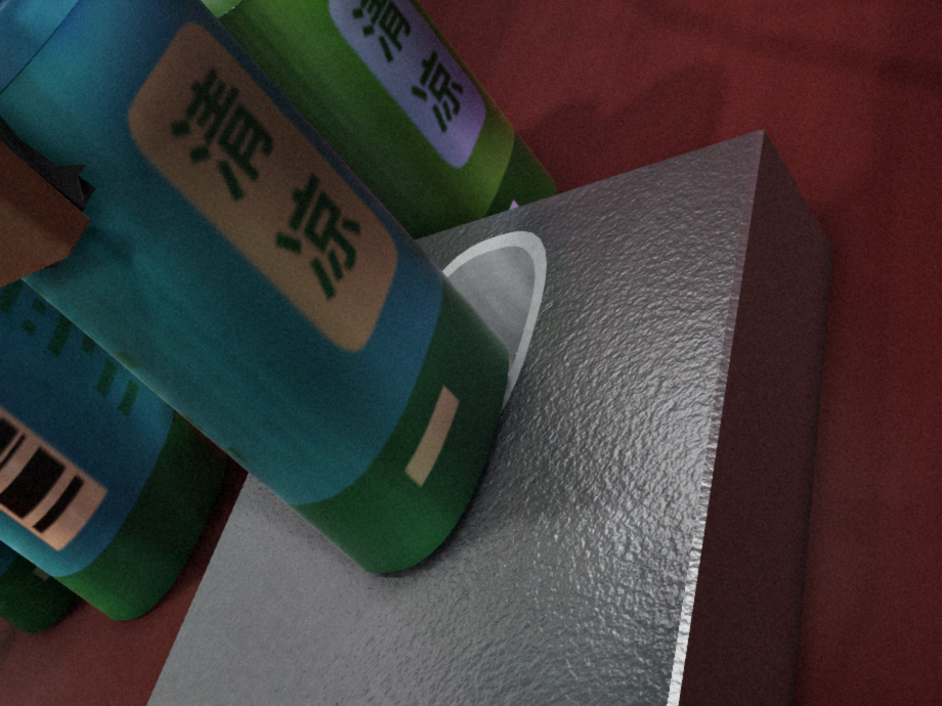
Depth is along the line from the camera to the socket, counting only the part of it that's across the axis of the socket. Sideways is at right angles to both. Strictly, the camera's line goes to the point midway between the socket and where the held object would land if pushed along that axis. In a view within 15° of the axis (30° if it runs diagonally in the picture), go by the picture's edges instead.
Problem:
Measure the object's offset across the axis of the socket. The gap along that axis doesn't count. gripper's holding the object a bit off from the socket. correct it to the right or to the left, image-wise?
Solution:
to the right

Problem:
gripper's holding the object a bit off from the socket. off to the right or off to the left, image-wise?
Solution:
to the left

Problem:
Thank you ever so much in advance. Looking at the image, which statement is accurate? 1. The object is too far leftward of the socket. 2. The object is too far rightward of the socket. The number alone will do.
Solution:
1

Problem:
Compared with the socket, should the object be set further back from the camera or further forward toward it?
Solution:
Further back

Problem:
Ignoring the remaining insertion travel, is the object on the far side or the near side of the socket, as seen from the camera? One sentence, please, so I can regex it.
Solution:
It is on the near side.

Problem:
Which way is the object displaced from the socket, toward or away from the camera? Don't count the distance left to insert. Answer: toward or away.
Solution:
toward
